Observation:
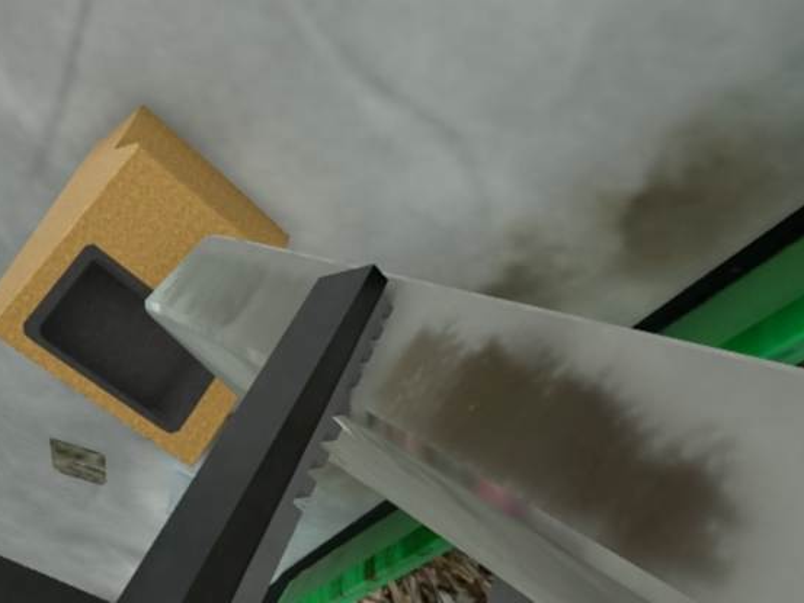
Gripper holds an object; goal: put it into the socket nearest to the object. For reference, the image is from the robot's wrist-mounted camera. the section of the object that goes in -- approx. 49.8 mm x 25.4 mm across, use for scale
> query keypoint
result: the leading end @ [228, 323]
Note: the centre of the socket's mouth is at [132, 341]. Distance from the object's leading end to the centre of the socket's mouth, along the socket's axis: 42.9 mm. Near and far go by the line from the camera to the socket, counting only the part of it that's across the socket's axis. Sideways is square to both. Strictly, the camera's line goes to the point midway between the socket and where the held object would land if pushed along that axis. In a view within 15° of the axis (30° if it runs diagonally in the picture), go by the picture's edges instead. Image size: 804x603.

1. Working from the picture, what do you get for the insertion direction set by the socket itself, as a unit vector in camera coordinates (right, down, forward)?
[-0.50, 0.04, 0.86]
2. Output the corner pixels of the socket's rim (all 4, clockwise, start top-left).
[95, 254], [220, 350], [168, 425], [34, 332]
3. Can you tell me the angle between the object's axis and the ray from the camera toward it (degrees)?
23.8°
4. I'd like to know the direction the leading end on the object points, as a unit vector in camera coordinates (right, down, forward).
[-0.46, -0.02, 0.89]
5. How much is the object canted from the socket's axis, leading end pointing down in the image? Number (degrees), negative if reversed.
-4.1
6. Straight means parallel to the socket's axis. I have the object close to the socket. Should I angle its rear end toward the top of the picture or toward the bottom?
Top
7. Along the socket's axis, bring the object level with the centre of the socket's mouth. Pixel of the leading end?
[175, 307]
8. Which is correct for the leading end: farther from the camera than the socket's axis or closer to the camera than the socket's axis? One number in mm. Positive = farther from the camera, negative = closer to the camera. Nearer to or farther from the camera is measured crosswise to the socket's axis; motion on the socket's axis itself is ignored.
+8.6
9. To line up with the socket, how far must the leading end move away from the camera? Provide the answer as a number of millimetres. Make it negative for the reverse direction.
-8.6
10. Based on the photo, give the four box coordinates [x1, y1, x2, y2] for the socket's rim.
[34, 254, 220, 425]
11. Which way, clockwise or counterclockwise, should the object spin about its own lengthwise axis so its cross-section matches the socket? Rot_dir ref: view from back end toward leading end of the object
Counterclockwise
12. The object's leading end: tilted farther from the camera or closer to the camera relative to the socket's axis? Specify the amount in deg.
Farther, 0.8°
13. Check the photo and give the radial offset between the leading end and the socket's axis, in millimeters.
17.1 mm
